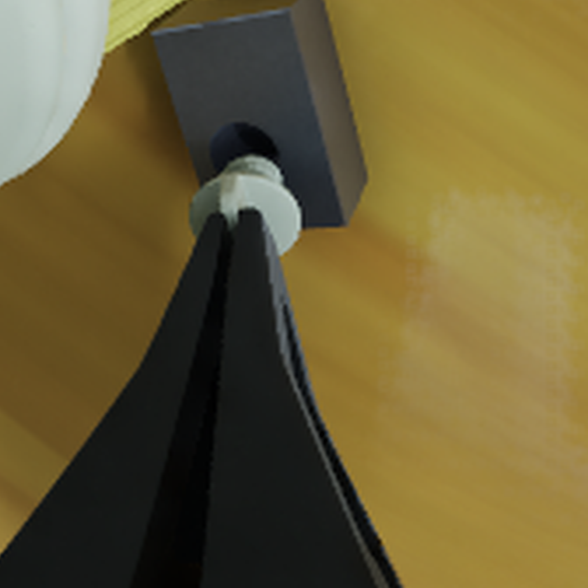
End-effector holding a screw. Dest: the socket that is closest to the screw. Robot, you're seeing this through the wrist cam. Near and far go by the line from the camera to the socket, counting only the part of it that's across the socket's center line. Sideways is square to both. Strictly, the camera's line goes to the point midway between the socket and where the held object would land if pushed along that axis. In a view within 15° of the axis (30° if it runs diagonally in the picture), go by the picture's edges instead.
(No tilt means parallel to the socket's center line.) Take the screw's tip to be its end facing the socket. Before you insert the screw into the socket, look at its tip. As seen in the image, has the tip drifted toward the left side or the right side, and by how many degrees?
The left side, 13.4 degrees

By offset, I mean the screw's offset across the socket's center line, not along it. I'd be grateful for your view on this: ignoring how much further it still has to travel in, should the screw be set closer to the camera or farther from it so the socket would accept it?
closer

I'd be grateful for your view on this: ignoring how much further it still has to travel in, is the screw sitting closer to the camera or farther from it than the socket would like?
farther
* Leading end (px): (252, 176)
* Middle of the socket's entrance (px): (244, 156)
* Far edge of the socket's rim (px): (226, 180)
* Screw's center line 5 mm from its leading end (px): (250, 190)
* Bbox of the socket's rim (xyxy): [209, 122, 279, 188]
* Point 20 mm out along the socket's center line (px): (204, 207)
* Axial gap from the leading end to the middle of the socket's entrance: 1.6 mm
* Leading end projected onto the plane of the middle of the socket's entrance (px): (255, 172)
